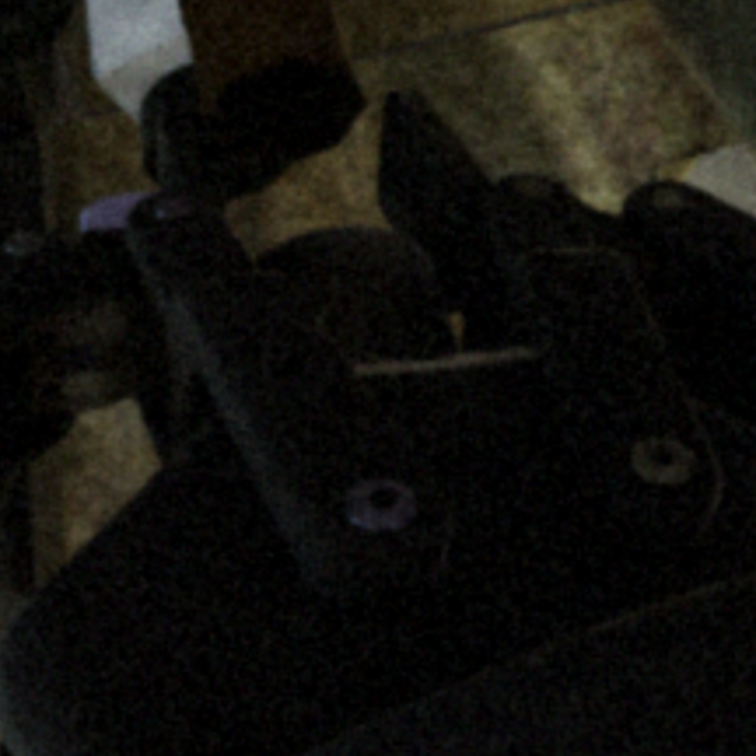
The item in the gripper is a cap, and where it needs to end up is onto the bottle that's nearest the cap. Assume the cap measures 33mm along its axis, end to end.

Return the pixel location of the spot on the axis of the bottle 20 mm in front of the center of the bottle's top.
(311, 220)
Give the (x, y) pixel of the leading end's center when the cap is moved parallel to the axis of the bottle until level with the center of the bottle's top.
(298, 154)
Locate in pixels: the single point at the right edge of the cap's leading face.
(432, 264)
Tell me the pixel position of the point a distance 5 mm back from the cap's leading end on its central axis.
(335, 318)
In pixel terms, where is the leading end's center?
(329, 290)
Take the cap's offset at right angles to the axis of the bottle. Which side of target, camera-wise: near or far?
Far.
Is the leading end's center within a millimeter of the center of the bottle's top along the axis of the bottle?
No
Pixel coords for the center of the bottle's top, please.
(286, 114)
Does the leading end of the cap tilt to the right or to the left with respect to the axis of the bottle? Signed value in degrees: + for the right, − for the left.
0
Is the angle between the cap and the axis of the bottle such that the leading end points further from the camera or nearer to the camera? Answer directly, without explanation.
Further
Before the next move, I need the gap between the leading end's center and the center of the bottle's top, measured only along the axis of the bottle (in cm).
2.57 cm
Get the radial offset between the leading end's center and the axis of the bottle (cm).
1.04 cm
